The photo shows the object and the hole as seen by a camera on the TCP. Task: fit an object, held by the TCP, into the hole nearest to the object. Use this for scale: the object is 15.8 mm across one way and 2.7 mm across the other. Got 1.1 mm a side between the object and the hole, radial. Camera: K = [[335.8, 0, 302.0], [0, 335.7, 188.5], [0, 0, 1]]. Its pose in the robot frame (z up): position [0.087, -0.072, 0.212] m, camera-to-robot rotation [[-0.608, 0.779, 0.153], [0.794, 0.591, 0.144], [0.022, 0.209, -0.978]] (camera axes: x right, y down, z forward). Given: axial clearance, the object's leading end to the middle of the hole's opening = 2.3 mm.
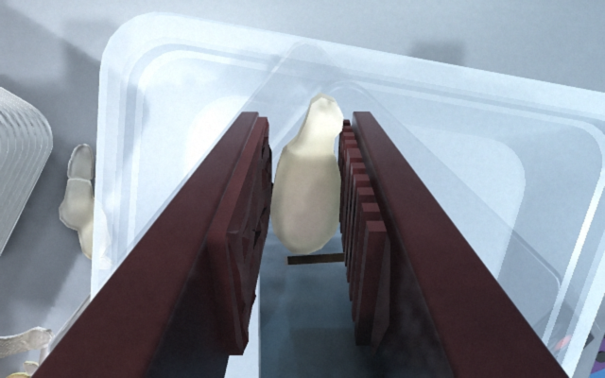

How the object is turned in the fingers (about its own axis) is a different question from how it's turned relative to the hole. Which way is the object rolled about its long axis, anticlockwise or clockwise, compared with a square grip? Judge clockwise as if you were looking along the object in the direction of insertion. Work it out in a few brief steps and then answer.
Across its leading end, its midline runs from (285, 250) to (318, 251)
Square in the fingers, that would run from (285, 249) to (318, 253)
So it's rolled about 10° anticlockwise
So: anticlockwise

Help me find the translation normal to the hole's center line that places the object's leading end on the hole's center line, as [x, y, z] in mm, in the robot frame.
[-3.4, 4.3, -1.2]

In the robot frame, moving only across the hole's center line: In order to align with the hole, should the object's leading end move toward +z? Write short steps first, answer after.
Move to the right ≈ 5.4 mm, along [-0.61, 0.79, 0.06]
Move further from the camera ≈ 1.5 mm, along [-0.03, 0.04, -1.00]
z: 5.4 × 0.06 + 1.5 × -1.0 = -1.2 mm
So: no

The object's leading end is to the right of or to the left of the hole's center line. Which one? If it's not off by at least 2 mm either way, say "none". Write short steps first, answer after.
Leading end at (302, 251), hole at (325, 258)
Gap along the axis ≈ 2.3 mm
Pushed straight in, it lands at (302, 260)
Its miss has a component of 23.3 px to the left
Scale that way ≈ 4.31 px/mm
Offset = 23.3 / 4.31 = 5.4 mm
So: left

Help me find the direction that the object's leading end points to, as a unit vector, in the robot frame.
[0.85, 0.50, -0.18]

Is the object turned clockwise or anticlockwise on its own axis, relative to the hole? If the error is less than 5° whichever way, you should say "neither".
neither

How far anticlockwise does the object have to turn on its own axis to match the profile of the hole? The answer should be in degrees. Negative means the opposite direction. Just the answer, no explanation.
-2

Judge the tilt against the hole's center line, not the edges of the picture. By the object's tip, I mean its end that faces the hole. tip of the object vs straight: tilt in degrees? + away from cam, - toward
+10°

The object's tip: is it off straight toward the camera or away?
Away, by 10°.

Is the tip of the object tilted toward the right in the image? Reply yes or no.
no

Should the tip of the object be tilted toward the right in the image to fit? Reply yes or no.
yes
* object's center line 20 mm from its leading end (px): (313, 169)
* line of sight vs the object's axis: 57°
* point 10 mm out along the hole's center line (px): (325, 217)
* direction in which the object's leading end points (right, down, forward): [-0.12, 0.92, 0.38]
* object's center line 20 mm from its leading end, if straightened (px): (301, 164)
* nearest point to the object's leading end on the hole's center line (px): (325, 248)
